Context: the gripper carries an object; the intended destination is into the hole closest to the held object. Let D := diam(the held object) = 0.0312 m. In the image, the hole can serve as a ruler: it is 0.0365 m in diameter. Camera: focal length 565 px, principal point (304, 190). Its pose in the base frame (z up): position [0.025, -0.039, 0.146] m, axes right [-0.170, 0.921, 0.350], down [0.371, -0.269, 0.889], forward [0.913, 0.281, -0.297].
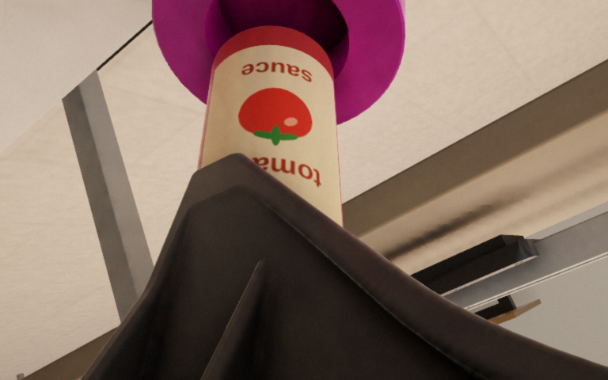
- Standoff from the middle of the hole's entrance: 2 mm
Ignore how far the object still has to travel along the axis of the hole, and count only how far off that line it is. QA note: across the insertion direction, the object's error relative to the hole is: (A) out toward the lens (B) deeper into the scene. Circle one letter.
B
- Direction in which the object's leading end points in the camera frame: [-0.01, -0.77, 0.63]
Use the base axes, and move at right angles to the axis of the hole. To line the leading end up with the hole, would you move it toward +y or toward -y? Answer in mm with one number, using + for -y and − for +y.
0
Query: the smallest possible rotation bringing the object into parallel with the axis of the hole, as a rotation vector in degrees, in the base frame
[7, -1, 2]
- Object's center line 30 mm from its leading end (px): (269, 160)
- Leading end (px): (273, 74)
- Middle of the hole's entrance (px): (276, 41)
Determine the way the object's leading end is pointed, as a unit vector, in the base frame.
[0.29, 0.38, -0.88]
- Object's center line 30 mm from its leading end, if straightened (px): (252, 157)
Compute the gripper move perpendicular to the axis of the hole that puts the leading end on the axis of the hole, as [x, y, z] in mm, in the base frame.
[-8.0, 0.4, -2.5]
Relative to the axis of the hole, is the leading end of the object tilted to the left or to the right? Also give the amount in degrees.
Left, 7 degrees
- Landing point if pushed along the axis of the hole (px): (274, 68)
